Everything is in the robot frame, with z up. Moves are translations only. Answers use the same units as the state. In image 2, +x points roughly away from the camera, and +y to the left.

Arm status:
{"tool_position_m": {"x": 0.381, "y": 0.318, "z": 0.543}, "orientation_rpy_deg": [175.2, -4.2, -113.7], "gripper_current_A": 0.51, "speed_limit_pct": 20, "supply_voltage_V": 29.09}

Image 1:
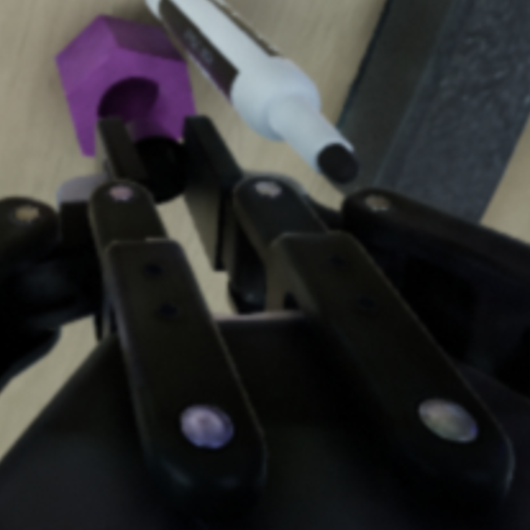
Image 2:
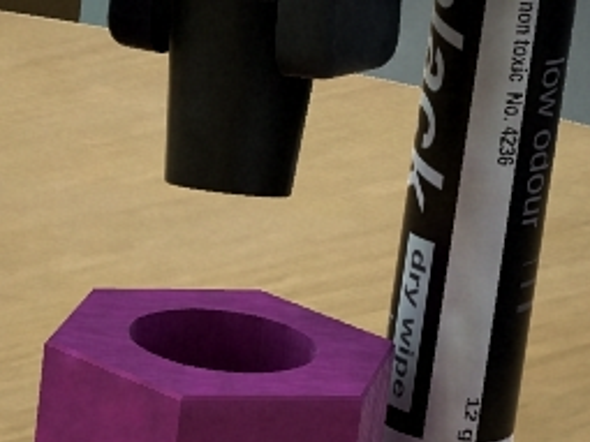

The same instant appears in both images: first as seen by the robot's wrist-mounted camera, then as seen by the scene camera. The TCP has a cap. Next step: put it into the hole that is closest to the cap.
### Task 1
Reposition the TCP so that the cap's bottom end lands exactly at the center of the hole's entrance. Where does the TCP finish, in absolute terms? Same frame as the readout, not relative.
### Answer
{"x": 0.381, "y": 0.316, "z": 0.524}
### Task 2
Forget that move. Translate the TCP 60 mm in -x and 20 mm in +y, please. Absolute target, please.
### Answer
{"x": 0.321, "y": 0.338, "z": 0.543}
